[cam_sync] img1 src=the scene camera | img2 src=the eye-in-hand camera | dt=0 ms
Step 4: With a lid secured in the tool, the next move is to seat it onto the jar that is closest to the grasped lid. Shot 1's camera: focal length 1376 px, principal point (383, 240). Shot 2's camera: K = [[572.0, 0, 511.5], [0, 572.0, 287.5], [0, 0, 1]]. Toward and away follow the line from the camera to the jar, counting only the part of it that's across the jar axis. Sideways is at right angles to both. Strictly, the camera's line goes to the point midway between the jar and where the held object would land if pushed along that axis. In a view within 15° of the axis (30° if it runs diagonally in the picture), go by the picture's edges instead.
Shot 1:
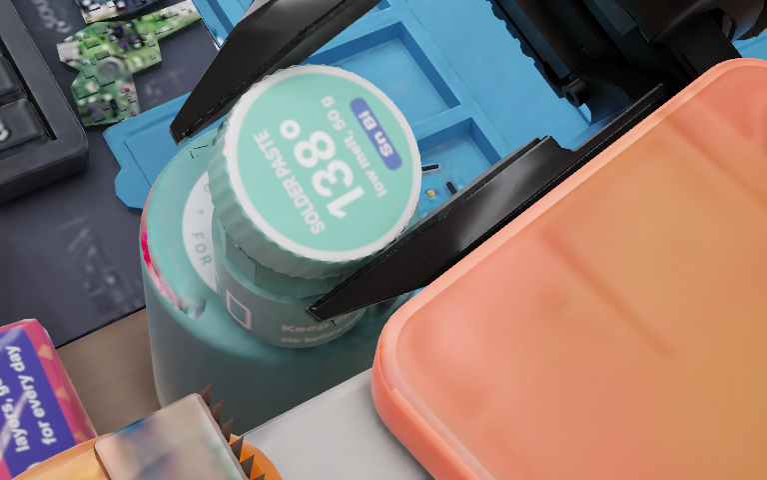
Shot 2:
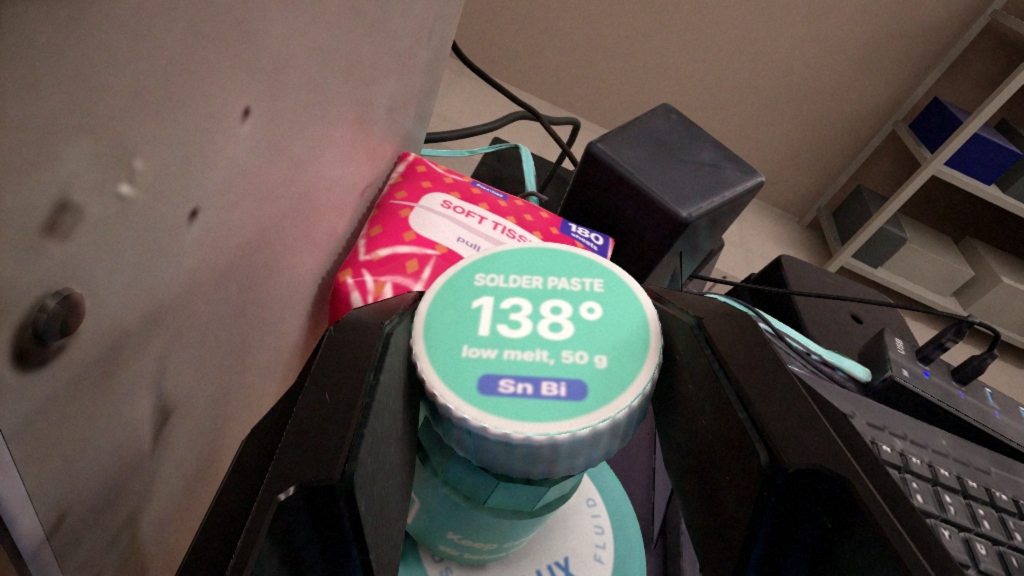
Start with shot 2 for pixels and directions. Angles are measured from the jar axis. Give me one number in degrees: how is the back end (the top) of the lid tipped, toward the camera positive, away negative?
+13°
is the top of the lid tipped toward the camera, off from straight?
yes
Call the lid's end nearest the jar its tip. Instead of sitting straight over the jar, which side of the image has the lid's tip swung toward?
Right
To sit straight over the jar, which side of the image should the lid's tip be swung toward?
Left
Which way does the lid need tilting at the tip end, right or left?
Left
